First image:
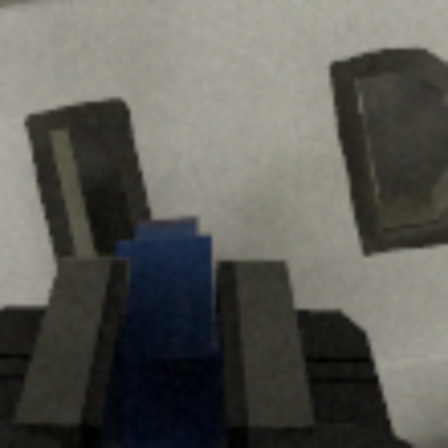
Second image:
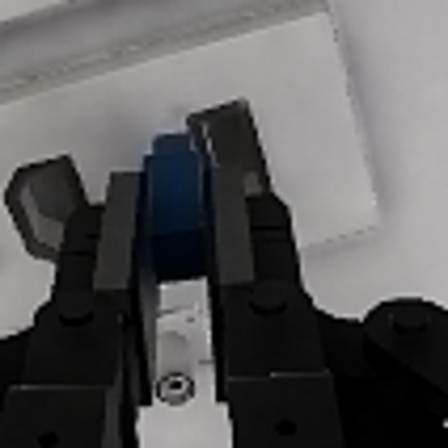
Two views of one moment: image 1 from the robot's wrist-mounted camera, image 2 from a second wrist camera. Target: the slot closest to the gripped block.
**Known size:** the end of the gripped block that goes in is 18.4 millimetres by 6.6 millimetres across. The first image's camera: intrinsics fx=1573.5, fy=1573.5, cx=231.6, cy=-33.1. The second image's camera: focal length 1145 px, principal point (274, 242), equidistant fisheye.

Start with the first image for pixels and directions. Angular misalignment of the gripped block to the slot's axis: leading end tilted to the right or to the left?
Left
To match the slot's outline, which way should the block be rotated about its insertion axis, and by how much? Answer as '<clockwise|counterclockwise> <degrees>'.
counterclockwise 6
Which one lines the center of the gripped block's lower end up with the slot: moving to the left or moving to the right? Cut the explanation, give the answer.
Left
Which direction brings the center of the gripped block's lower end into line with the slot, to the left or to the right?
Left
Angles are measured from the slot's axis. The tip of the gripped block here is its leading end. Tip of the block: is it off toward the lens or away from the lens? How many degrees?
Away from the lens, 2°
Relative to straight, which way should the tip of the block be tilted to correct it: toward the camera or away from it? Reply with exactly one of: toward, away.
toward
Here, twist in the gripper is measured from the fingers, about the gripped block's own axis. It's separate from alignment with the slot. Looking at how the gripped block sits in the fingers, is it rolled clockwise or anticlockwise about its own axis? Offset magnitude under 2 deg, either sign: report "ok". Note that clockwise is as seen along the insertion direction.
Anticlockwise
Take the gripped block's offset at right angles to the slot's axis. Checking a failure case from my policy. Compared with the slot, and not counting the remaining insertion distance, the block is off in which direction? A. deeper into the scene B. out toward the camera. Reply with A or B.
A
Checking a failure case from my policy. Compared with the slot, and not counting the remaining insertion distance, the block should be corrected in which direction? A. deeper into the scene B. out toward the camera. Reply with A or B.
B
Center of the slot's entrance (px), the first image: (95, 205)
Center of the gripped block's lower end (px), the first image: (174, 300)
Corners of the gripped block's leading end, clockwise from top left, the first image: (136, 221), (197, 216), (212, 377), (151, 382)
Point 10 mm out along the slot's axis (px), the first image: (82, 235)
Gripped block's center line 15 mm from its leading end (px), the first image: (172, 358)
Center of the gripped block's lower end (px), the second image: (181, 177)
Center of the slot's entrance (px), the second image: (232, 160)
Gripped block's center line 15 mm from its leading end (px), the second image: (180, 221)
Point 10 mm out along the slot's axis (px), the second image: (238, 185)
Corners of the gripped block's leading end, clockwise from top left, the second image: (154, 136), (190, 130), (207, 216), (171, 221)
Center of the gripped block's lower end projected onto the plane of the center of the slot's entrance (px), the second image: (176, 141)
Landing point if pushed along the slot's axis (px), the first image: (186, 251)
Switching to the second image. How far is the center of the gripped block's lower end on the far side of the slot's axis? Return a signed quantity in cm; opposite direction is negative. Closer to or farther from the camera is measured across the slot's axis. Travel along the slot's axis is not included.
-0.63
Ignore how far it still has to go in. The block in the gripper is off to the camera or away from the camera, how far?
To the camera, 6.3 mm.
